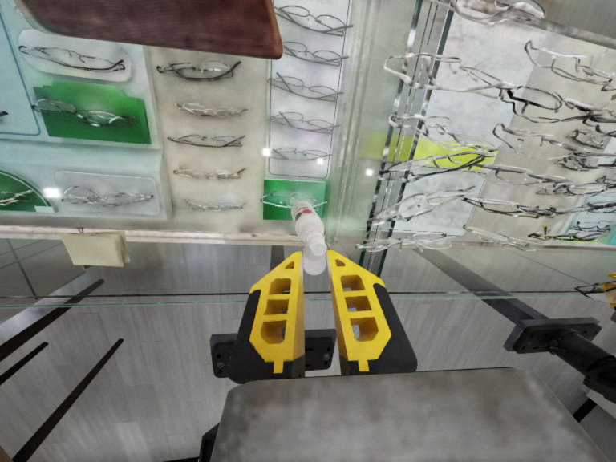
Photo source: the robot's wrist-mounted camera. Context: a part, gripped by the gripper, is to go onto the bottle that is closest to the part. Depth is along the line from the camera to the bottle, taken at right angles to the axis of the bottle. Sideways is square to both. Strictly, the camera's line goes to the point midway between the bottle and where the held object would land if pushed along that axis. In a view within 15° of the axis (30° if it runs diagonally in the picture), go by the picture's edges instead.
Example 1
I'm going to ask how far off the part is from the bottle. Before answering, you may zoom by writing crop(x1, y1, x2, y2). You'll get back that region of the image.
crop(270, 210, 370, 310)
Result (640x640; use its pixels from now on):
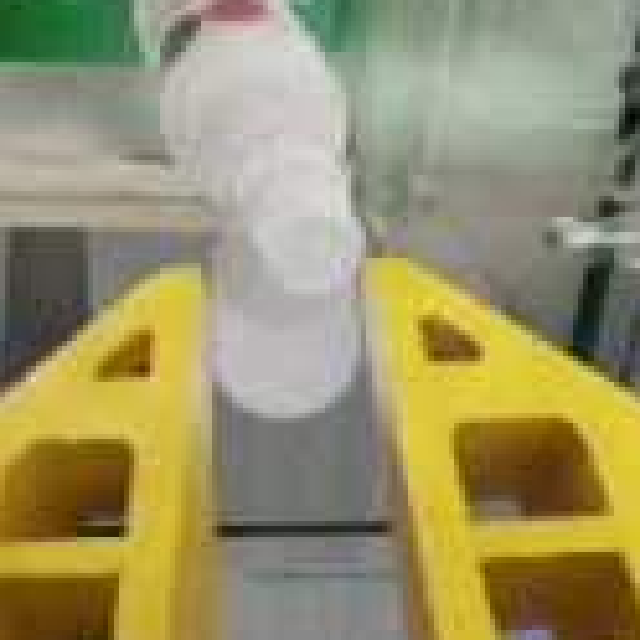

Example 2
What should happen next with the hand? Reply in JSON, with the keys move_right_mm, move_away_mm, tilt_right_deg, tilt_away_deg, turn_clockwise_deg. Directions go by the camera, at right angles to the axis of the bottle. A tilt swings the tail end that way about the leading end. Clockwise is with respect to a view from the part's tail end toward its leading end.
{"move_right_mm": 4.5, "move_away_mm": 3.5, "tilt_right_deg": 6, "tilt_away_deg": 10, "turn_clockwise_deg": 0}
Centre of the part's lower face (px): [281, 265]
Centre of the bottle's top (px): [316, 253]
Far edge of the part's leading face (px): [303, 325]
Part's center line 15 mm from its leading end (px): [282, 314]
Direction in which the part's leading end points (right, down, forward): [0.02, -0.25, 0.97]
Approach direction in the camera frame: [-0.14, -0.36, 0.92]
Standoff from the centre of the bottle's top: 5.7 mm
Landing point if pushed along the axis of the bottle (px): [273, 243]
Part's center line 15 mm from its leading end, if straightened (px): [304, 329]
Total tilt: 11.4 degrees
